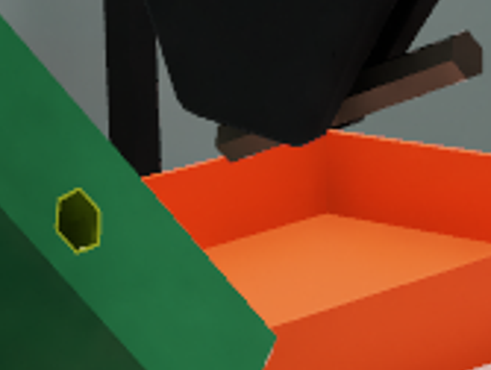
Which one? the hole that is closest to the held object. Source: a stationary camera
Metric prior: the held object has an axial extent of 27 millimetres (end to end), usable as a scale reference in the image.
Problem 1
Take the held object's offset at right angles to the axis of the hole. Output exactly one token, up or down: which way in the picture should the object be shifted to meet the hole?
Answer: down

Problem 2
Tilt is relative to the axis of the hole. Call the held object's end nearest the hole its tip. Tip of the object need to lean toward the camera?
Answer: Yes

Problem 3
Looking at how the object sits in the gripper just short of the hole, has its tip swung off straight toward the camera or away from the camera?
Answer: Its tip has swung 2° away from the camera.

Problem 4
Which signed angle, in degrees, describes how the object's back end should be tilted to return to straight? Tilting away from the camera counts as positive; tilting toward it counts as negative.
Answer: +2°
